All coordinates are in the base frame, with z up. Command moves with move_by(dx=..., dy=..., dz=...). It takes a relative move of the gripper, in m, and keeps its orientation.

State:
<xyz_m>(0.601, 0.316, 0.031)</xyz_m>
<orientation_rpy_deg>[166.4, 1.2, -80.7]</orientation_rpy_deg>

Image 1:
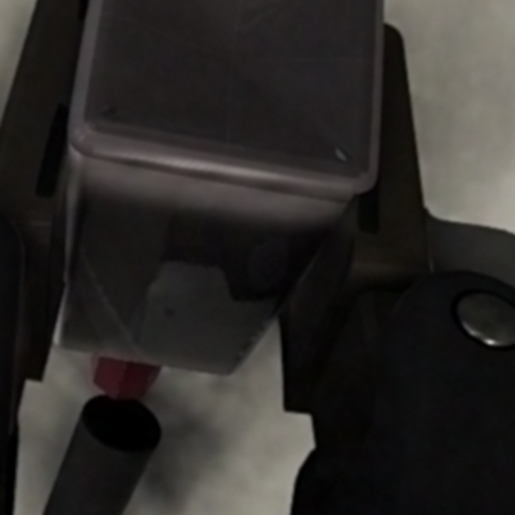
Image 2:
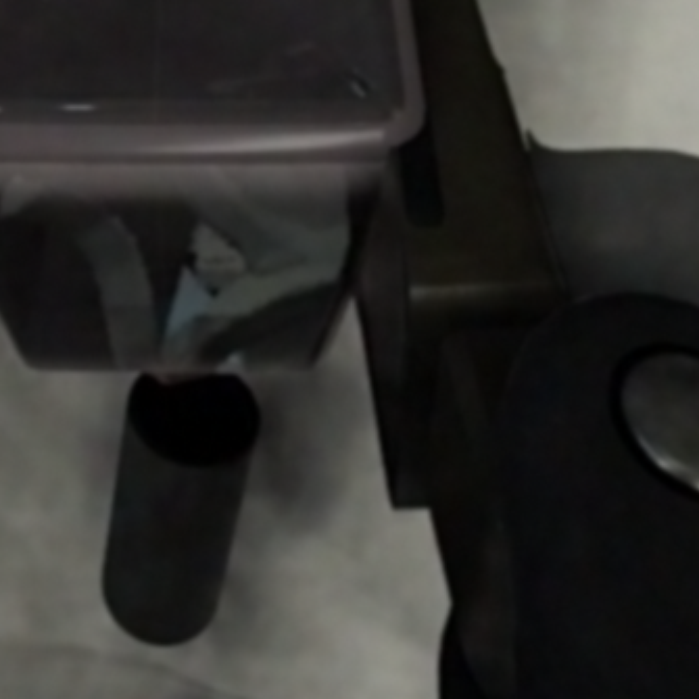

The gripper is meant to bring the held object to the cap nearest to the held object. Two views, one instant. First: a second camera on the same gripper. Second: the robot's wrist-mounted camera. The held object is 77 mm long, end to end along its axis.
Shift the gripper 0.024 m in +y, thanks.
move_by(dx=0.000, dy=0.024, dz=0.000)
